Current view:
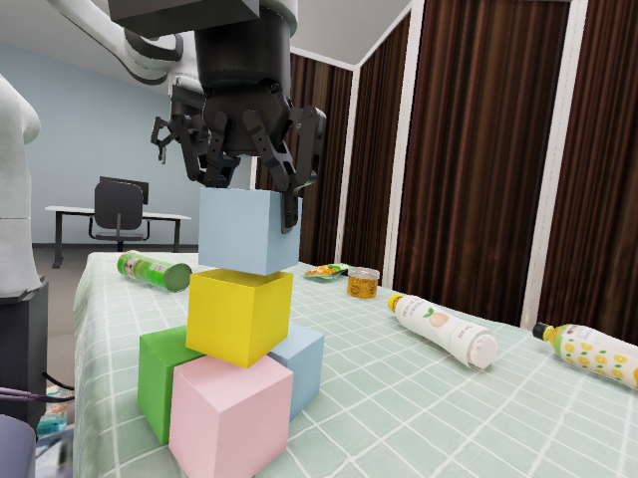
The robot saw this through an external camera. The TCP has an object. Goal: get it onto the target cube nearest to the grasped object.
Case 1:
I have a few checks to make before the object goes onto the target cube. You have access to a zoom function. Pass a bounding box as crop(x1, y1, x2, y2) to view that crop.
crop(130, 100, 350, 320)
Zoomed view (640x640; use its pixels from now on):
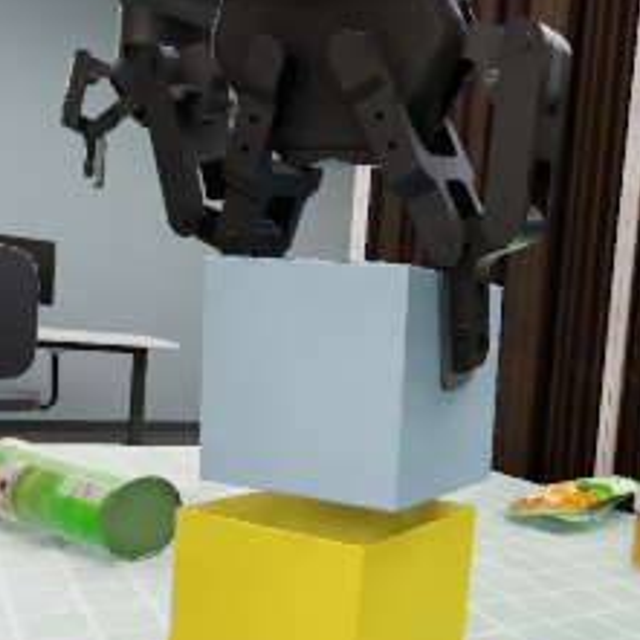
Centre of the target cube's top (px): [338, 505]
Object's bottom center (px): [355, 481]
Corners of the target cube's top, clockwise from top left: [174, 504], [319, 476], [478, 505], [365, 545]
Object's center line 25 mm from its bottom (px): [359, 407]
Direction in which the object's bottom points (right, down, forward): [-0.07, 0.99, 0.08]
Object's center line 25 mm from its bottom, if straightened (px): [361, 407]
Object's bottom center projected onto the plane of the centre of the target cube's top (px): [353, 507]

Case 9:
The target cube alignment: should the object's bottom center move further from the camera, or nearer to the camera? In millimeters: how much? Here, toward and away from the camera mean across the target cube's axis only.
Can't tell exactly from this view: probably between 11 mm nearer and 8 mm further. A closer look or another angle would help.

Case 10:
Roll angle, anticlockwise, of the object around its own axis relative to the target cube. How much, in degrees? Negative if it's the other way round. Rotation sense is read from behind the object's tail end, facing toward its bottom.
3

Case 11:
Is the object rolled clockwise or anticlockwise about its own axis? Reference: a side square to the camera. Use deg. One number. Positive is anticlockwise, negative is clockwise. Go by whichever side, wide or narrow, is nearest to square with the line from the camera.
-32

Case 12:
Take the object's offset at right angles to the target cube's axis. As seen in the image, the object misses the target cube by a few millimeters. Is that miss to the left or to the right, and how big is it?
To the right, 5 mm

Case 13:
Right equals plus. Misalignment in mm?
5 mm
